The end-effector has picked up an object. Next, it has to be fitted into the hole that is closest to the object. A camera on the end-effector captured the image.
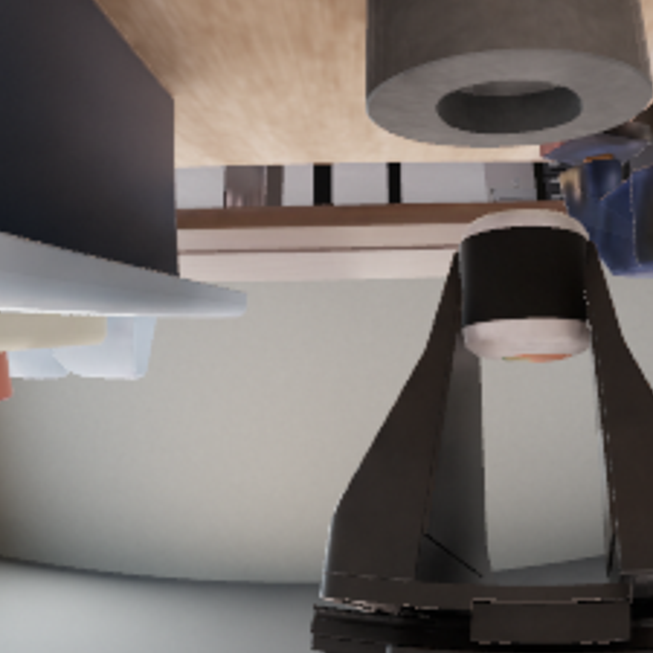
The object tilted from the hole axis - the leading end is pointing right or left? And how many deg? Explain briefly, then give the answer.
Leading end at (525, 223)
30 mm back along its center line: (529, 340)
If it were straight, that would be at (531, 340)
The difference has a component of 2.1 px left
At about 4.02 px/mm, that's 2.1 / 4.02 = 0.5 mm
Its back end leans asin(0.5 / 30) = 1° that way, so its leading end points right
Answer: Right, 1°

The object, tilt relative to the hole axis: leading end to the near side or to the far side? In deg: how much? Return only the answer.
Far side, 10°

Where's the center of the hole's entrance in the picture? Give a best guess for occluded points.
(510, 110)

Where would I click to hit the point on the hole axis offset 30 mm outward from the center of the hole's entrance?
(517, 230)

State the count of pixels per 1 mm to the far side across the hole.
1.3

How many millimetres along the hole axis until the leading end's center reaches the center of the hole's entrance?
26.9 mm

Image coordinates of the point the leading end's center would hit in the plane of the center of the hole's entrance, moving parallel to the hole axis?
(518, 123)

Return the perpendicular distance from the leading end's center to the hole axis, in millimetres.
11.8 mm
